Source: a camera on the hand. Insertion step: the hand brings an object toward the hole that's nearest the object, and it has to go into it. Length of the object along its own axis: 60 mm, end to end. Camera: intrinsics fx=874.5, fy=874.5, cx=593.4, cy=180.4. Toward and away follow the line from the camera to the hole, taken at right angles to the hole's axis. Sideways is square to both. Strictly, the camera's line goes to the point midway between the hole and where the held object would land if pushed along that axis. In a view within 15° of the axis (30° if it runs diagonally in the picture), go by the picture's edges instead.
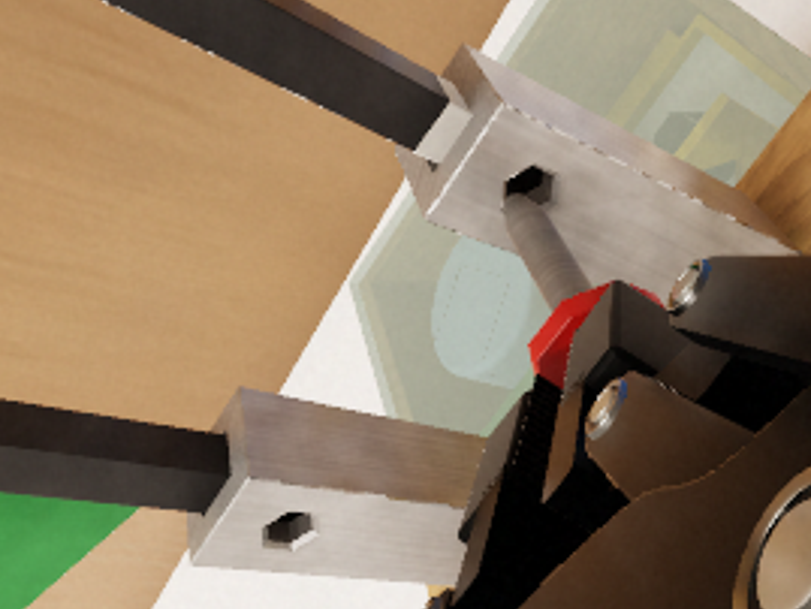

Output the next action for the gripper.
Swing the object's tail end 3.5° towards the camera, pivoting on its leading end. Shift the object 2.7 mm right and 1.6 mm away from the camera. Then guide it straight in.
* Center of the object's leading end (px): [514, 202]
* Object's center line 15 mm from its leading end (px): [555, 270]
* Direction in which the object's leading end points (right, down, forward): [-0.41, -0.56, 0.72]
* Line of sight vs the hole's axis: 38.7°
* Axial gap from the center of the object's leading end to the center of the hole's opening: 1.9 mm
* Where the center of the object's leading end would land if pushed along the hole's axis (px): [509, 194]
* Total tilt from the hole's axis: 3.5°
